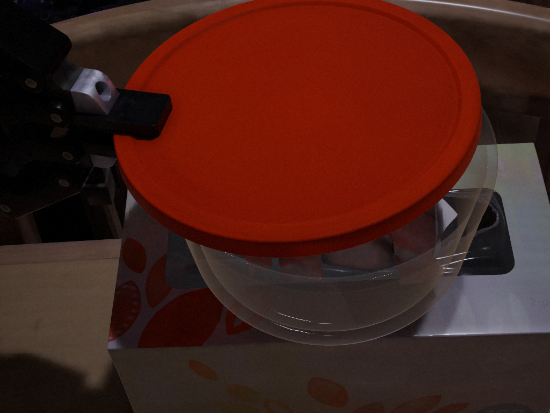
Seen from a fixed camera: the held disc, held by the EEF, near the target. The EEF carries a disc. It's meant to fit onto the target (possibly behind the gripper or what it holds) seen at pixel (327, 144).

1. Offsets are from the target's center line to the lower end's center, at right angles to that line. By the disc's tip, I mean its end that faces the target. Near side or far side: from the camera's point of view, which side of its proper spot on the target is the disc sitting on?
Far side

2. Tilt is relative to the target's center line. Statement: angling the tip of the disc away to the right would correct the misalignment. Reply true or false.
false

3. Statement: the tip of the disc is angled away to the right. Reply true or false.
true

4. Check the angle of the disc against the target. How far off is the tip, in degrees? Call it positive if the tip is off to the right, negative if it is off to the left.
+4°

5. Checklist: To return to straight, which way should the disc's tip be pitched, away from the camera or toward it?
The tip should be pitched 3° away from the camera.

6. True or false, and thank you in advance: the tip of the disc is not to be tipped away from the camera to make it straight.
False

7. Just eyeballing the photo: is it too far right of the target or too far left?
It's too far left.

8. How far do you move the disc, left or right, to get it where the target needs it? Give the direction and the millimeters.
14 mm right

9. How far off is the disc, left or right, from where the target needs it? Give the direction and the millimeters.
14 mm left
